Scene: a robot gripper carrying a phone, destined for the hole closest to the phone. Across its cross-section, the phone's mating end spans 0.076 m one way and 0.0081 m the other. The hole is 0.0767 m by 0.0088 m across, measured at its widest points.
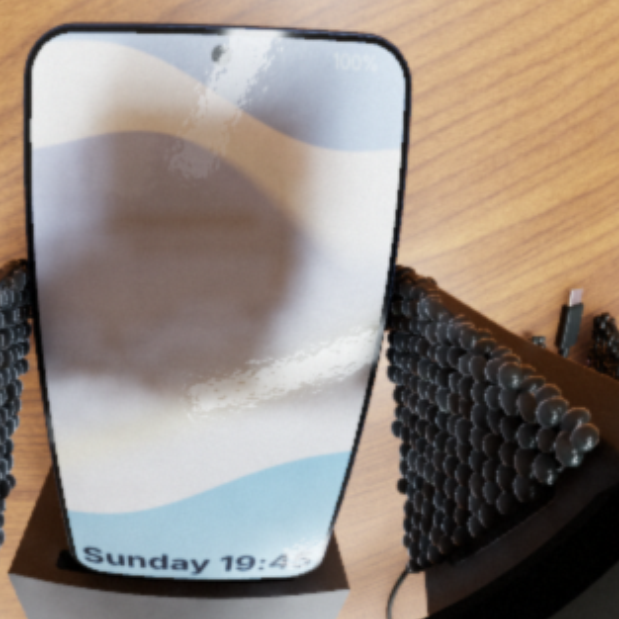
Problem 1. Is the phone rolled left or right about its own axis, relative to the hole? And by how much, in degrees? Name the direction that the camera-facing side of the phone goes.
0°
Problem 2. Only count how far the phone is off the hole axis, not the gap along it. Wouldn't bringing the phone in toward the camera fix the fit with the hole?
No
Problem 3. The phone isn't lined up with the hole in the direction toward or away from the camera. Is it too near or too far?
Too near
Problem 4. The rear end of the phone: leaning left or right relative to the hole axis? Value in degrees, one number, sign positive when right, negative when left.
0
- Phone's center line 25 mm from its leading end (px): x=199, y=530
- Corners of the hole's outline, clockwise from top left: x=60, y=549, x=293, y=560, x=296, y=580, x=54, y=568
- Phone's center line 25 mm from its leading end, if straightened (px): x=199, y=530
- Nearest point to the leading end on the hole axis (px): x=175, y=566
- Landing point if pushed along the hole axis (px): x=196, y=577
